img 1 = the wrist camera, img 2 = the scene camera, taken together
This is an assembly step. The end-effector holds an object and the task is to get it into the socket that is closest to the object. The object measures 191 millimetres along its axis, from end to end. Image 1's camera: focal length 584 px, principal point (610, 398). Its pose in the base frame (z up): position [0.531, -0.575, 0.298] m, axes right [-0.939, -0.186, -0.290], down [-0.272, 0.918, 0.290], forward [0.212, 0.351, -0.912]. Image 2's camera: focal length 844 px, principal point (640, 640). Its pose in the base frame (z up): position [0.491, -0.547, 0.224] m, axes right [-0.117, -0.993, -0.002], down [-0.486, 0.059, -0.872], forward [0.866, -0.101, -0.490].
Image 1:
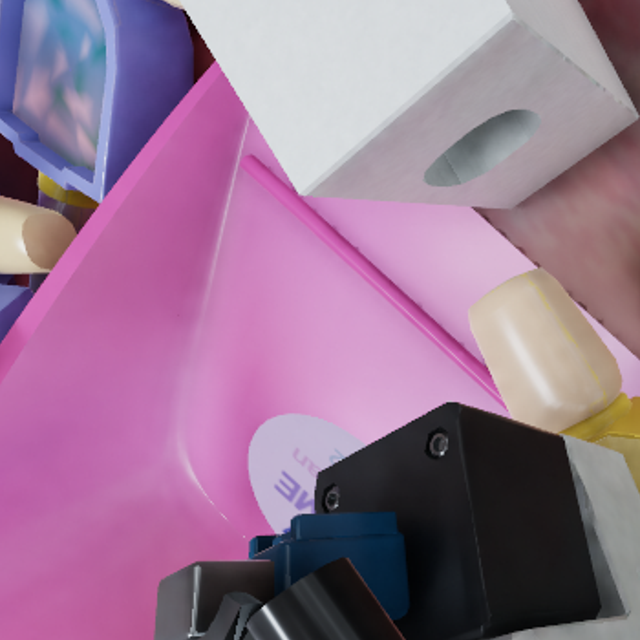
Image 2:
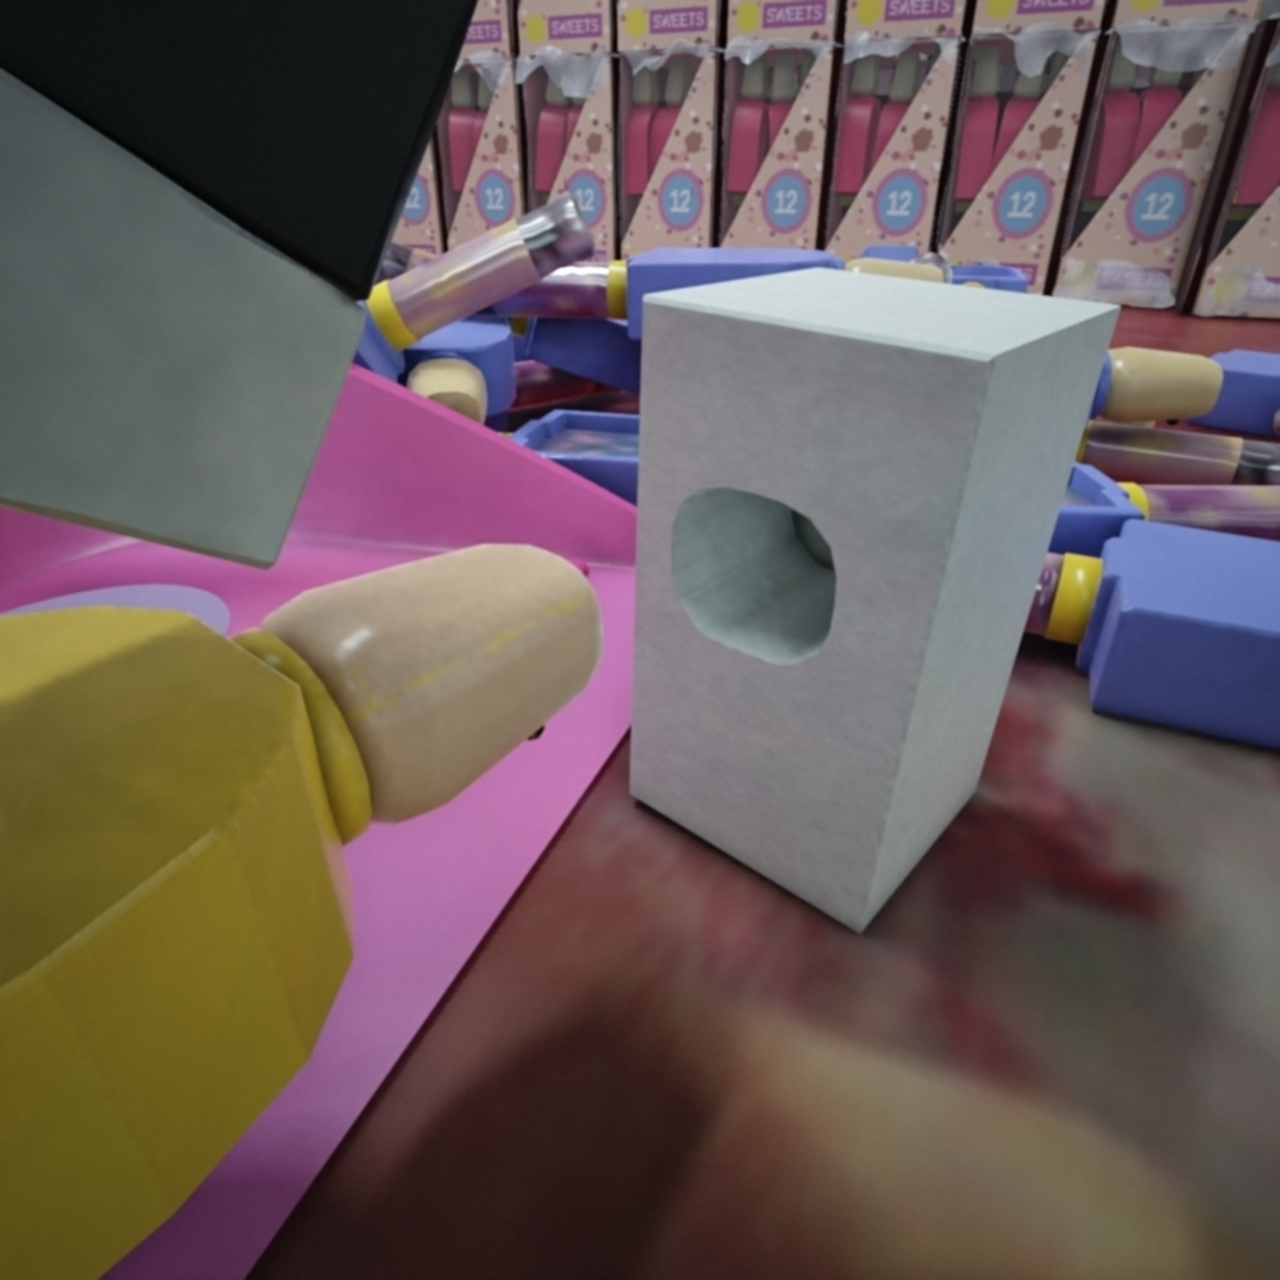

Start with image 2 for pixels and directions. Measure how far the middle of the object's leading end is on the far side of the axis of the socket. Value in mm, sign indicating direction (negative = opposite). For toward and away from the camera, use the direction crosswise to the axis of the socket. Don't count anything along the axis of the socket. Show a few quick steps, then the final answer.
Image 2: leading end at (555, 606), socket at (747, 576)
Image 1: leading end at (503, 285), socket at (483, 150)
Let g be the gap along the axis, d the offset away from image 2's camera, and s the offset downward in image 2
s ≈ -8.3 mm
In image 2 it looks 23.4 mm out along the axis: 0.65 g + 0.76 d + 0.04 s = 23.4
In image 1 it looks 26.3 mm out along the axis: 0.95 g + 0.28 d + 0.16 s = 26.3
Solving: g = 26.6 mm, d = 8.5 mm
Answer: 8.5
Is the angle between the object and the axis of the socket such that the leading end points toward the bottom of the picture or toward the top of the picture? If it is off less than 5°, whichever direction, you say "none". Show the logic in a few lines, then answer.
Leading end at (555, 606)
50 mm back along its center line: (161, 807)
If it were straight, that would be at (157, 796)
The difference has a component of 11.2 px toward the bottom of the picture
At about 11.01 px/mm, that's 11.2 / 11.01 = 1.0 mm
Its back end leans asin(1.0 / 50) = 1° that way, so its leading end points toward the top of the picture
Answer: none
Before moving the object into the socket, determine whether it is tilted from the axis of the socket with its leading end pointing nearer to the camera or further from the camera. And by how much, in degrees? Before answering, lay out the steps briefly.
If it were straight, the object would be seen about 53° from end-on
It's seen about 54° from end-on
Its back end leans 54 - 53 = 1° further from the camera, so its leading end points nearer to the camera
Answer: 1° nearer
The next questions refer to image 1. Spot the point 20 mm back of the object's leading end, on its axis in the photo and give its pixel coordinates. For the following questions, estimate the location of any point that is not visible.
(547, 360)
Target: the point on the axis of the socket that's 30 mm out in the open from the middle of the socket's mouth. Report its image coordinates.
(552, 271)
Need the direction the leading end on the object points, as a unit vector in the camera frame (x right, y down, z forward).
[-0.50, -0.85, -0.14]
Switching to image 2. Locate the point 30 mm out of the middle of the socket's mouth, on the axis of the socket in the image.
(604, 656)
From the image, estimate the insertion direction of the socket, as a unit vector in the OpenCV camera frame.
[0.66, -0.37, 0.66]
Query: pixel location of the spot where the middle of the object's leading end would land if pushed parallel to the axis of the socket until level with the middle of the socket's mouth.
(683, 545)
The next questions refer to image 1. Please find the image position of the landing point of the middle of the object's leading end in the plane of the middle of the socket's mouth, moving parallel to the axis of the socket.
(441, 180)
